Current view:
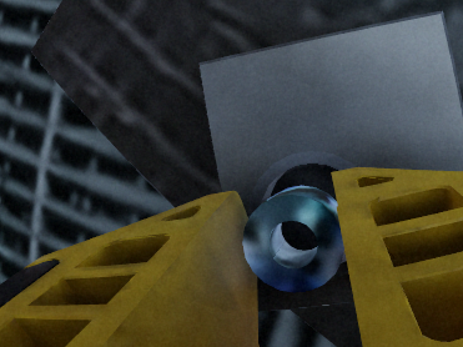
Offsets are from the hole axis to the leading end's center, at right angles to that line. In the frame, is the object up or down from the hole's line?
It's down from the line in the frame.
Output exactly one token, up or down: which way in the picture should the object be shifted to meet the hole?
up
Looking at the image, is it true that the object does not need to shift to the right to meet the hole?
No
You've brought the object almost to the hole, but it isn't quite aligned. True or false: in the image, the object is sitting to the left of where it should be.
True
